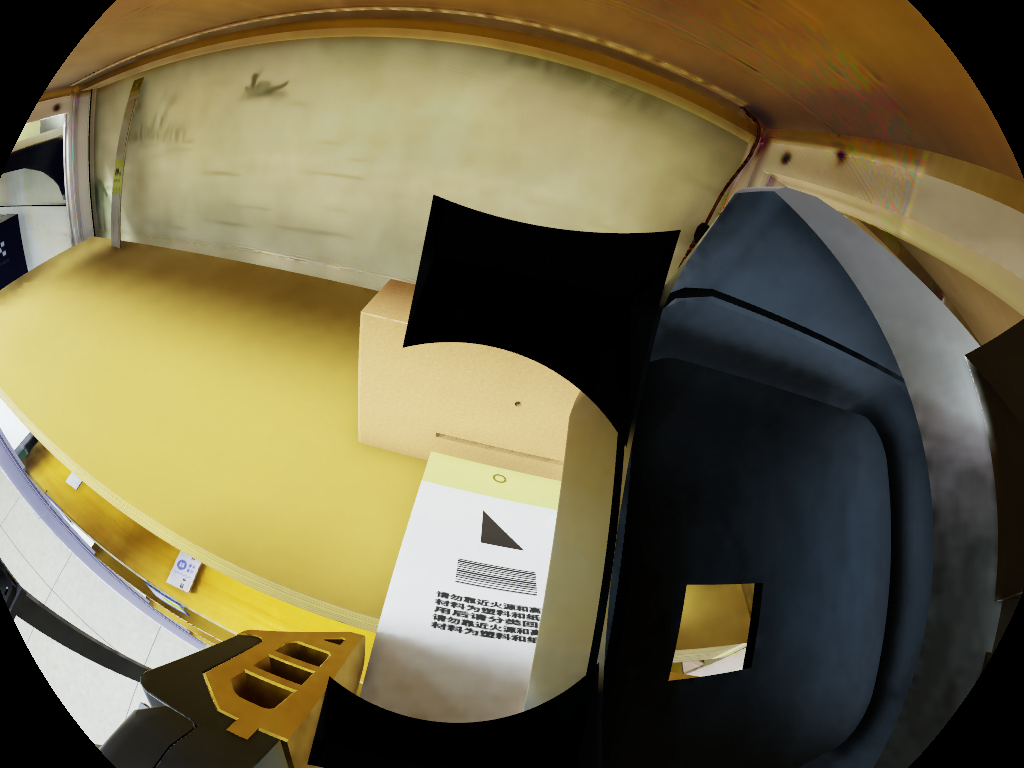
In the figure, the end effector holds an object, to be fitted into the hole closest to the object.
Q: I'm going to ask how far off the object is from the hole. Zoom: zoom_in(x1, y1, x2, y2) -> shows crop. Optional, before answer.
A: zoom_in(340, 348, 760, 768)
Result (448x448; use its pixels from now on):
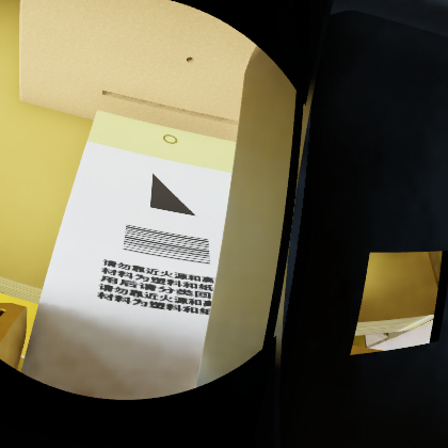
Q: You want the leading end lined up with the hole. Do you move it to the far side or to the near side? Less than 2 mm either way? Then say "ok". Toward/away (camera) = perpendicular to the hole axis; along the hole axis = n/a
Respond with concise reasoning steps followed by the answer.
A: Leading end at (170, 128), hole at (172, 109)
Gap along the axis ≈ 16.0 mm
Pushed straight in, it lands at (172, 105)
Its miss has a component of 3.4 px to the near side
Scale that way ≈ 1.33 px/mm
Offset = 3.4 / 1.33 = 2.6 mm
=> far side
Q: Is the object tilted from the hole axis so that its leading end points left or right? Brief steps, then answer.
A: Leading end at (170, 128)
50 mm back along its center line: (167, 200)
If it were straight, that would be at (161, 216)
The difference has a component of 4.6 px right
At about 2.48 px/mm, that's 4.6 / 2.48 = 1.9 mm
Its tail end leans asin(1.9 / 50) = 2° that way, so its leading end points left
=> left
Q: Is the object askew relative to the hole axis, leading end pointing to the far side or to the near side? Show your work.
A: Leading end at (170, 128)
50 mm back along its center line: (167, 200)
If it were straight, that would be at (161, 216)
The difference has a component of 13.8 px to the near side
At about 1.2 px/mm, that's 13.8 / 1.2 = 11.5 mm
Its tail end leans asin(11.5 / 50) = 13° that way, so its leading end points to the far side
=> far side
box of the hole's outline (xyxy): [101, 90, 241, 125]
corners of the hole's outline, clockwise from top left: (102, 90), (241, 121), (239, 125), (101, 94)
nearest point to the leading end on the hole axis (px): (170, 131)
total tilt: 14 degrees
